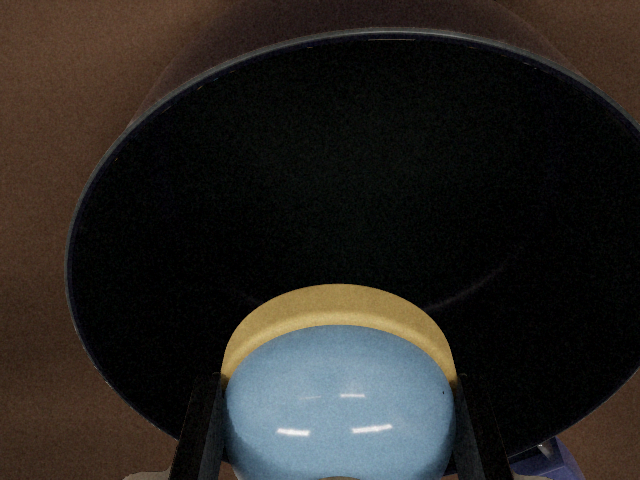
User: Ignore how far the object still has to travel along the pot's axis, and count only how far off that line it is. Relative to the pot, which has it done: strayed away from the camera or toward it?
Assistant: away
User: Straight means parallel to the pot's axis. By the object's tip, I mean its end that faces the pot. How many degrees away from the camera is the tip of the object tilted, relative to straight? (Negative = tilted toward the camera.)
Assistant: 5°
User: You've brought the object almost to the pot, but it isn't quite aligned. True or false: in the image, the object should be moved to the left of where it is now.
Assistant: False
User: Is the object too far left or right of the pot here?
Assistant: left
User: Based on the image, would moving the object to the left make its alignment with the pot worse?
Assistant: Yes
